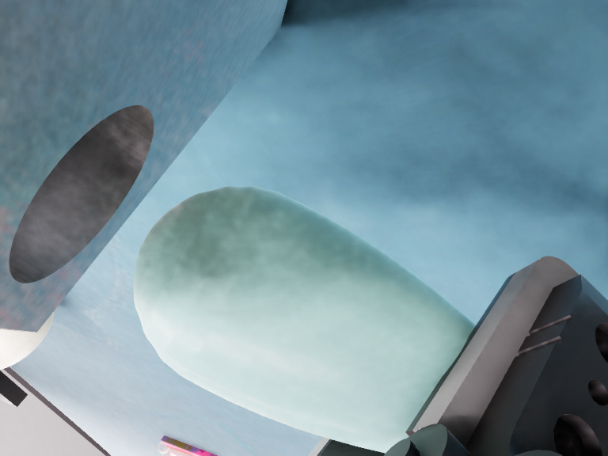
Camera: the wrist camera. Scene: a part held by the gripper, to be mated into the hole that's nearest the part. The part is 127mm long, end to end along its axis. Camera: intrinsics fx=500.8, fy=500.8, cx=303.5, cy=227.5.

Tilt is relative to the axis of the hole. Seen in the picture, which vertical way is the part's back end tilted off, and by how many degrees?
Up, 6°
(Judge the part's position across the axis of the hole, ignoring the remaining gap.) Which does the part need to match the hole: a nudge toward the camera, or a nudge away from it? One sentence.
It needs a nudge away from the camera.
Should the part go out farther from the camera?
Yes
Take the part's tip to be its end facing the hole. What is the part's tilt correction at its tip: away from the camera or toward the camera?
The tip needs 4° away from the camera.
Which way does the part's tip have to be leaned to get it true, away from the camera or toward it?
Away
